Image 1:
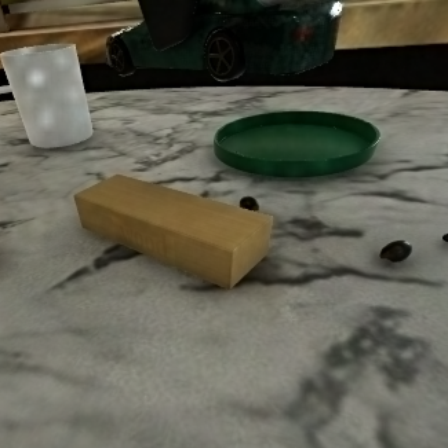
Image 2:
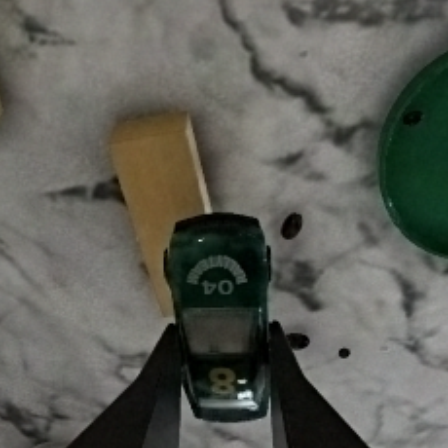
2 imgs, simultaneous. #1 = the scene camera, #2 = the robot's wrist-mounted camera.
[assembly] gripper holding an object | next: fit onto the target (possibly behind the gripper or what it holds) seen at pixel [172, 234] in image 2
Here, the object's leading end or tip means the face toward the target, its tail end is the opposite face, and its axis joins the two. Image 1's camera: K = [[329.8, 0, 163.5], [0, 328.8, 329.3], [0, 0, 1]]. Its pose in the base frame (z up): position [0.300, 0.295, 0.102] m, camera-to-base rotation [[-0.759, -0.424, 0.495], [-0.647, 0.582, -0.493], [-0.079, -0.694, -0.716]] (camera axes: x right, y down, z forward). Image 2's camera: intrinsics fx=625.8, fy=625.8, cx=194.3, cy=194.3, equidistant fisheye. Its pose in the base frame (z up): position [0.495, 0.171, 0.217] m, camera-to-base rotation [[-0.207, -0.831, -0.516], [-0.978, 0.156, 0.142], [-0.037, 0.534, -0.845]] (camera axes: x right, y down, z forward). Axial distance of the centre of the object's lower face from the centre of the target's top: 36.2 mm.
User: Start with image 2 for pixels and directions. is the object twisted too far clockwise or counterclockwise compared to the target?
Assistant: clockwise
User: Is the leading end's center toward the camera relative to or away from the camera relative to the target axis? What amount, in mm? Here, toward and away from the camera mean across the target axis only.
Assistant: 3 mm toward
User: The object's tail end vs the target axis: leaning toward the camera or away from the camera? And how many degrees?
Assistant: 0°
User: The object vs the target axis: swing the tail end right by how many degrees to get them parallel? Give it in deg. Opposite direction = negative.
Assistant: 1
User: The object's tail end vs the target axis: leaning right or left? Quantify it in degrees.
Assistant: 1° left
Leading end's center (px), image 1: [192, 70]
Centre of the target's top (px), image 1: [163, 204]
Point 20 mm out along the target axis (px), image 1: [157, 143]
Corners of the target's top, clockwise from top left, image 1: [71, 195], [117, 172], [275, 215], [232, 252]
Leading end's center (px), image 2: [222, 303]
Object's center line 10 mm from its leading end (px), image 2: [222, 327]
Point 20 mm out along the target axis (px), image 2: [168, 272]
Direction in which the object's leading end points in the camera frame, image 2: [0.05, -0.53, 0.85]
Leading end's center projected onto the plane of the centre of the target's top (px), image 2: [223, 230]
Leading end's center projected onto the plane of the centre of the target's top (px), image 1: [194, 188]
